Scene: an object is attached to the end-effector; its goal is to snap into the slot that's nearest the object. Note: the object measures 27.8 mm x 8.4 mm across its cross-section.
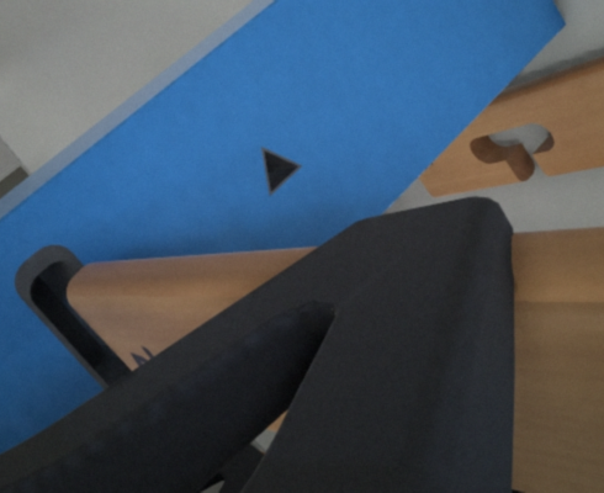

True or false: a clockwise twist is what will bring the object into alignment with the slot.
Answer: True
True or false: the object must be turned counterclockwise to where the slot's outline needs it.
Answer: False
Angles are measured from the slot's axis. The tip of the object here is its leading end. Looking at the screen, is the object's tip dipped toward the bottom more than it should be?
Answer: Yes
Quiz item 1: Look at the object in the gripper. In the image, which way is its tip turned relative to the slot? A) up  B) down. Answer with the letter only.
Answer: B
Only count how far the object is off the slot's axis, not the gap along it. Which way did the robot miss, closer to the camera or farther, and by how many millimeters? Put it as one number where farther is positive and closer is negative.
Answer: +2.2 mm
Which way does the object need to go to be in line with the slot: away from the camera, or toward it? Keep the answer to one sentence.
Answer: It needs to go toward the camera.
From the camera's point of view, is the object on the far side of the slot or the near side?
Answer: The far side
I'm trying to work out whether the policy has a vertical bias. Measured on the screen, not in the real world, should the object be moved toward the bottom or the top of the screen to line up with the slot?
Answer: Bottom
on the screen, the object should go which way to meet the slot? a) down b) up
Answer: a
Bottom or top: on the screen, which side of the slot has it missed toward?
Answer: top
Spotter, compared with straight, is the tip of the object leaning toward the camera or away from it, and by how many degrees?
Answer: Toward the camera, 6°
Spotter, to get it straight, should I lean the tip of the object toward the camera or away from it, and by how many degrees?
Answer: Away from the camera, 6°
